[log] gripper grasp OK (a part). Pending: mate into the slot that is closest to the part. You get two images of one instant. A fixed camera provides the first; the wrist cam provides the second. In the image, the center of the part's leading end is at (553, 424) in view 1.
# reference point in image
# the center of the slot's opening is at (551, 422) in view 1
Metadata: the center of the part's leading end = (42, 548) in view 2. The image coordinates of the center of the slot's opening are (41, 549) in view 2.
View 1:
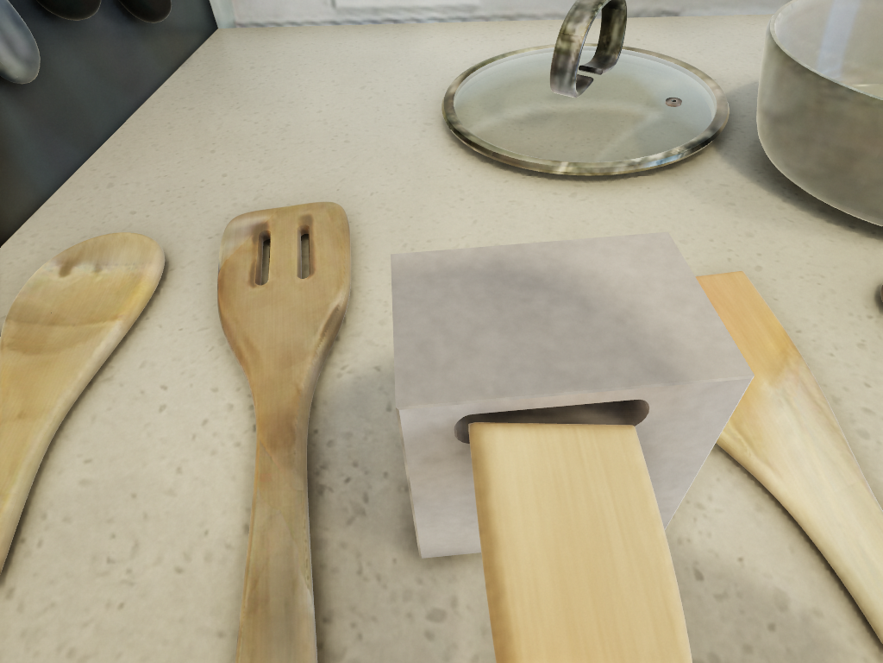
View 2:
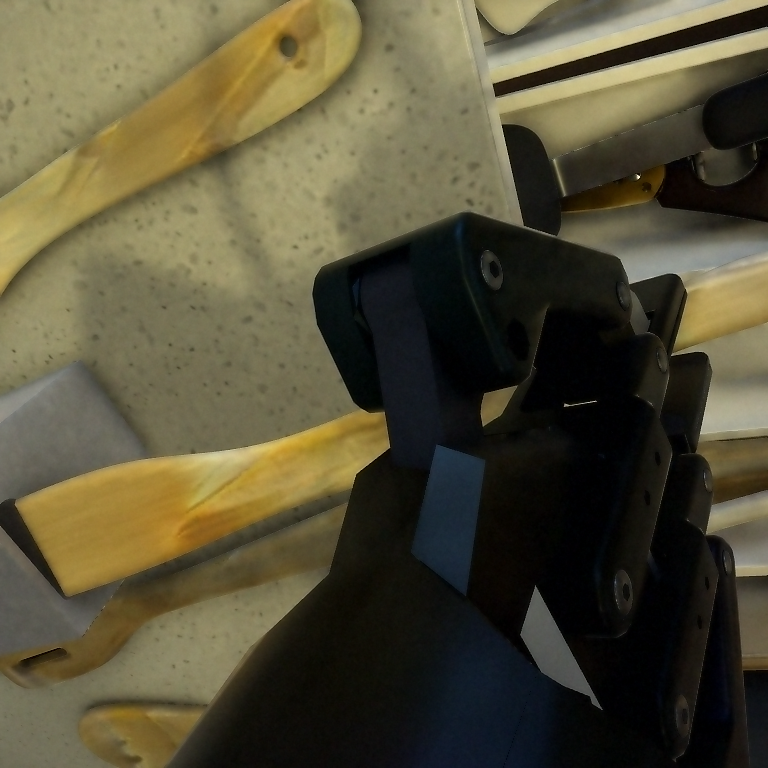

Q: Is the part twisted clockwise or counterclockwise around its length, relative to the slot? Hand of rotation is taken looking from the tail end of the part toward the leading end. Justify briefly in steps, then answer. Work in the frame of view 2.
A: Across its leading end, its midline runs from (15, 500) to (68, 596)
Matched to the slot, that would run from (7, 506) to (75, 588)
So it's rolled about 13° clockwise
Answer: clockwise

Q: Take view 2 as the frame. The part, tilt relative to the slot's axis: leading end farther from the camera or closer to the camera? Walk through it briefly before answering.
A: If it were straight, the part would be seen about 39° from end-on
It's seen about 46° from end-on
Its tail end leans 46 - 39 = 7° farther from the camera, so its leading end points closer to the camera
Answer: closer

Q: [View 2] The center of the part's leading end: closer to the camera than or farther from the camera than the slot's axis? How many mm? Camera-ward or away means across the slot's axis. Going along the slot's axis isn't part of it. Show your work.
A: View 2: leading end at (42, 548), slot at (41, 549)
View 1: leading end at (553, 424), slot at (551, 422)
Let g be the gap along the axis, d the offset away from view 2's camera, and s the offset downward in view 2
s ≈ -0.2 mm
In view 2 it looks 0.4 mm out along the axis: 0.62 g + 0.78 d = 0.4
In view 1 it looks 0.2 mm across the axis (right is positive): -0.68 d - 0.73 s = 0.2
Solving: g = 0.7 mm, d = -0.1 mm
Answer: 0.1 mm closer

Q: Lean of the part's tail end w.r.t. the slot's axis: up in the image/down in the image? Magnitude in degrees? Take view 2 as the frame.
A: 4 degrees up
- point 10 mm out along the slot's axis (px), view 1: (562, 463)
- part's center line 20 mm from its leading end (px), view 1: (573, 518)
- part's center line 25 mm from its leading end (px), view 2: (100, 526)
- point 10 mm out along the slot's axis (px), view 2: (61, 543)
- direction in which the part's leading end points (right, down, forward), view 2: [-0.89, 0.36, 0.27]
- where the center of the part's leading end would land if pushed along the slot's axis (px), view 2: (41, 549)
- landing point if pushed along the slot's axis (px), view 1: (552, 422)

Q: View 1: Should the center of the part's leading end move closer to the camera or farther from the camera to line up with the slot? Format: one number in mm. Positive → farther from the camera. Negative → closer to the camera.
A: -0.2

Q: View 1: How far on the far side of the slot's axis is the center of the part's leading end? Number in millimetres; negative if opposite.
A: 0.2

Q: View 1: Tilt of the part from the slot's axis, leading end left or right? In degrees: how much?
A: 2 degrees right

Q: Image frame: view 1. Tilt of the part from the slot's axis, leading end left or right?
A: right
